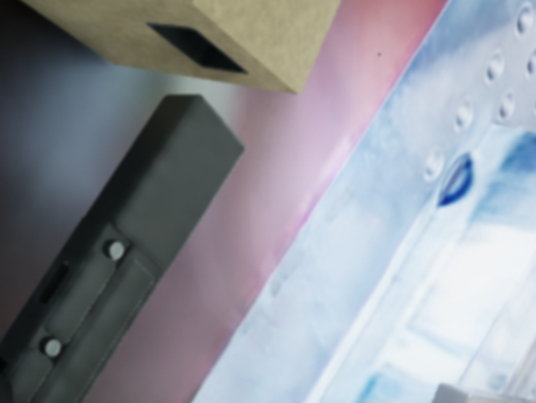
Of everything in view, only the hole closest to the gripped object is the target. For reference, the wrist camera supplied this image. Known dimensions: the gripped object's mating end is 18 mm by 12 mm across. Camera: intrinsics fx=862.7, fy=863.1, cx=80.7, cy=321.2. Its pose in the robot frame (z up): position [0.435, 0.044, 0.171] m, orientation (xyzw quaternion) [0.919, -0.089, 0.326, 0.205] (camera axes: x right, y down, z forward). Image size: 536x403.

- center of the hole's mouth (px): (198, 48)
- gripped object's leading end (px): (207, 119)
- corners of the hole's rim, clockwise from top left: (149, 24), (194, 29), (245, 72), (201, 65)
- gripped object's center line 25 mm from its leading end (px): (145, 215)
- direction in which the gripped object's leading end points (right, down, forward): [0.54, -0.83, 0.14]
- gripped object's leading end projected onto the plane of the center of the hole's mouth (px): (229, 68)
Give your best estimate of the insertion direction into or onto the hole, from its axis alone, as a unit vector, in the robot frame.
[0.54, 0.84, 0.00]
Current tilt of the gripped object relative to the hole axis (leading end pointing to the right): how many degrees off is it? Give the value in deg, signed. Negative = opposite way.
9.6
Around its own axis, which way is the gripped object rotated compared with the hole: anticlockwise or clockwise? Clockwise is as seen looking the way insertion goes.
anticlockwise
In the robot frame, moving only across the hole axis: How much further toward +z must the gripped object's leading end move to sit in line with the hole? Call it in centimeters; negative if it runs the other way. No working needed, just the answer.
-0.21
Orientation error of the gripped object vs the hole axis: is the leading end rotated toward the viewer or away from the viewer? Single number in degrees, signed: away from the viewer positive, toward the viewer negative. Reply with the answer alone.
12.1
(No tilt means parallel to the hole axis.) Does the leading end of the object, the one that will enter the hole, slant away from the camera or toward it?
away
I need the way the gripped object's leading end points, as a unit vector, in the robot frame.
[0.74, 0.67, -0.02]
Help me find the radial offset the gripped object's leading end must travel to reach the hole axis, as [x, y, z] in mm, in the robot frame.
[-7.4, 4.7, -2.1]
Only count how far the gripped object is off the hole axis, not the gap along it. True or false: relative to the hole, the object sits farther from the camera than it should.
True
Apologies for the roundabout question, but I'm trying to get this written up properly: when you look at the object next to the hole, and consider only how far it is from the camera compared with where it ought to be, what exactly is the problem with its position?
It's too far from the camera
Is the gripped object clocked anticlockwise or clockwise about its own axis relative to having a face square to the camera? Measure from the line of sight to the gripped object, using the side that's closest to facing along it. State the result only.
clockwise
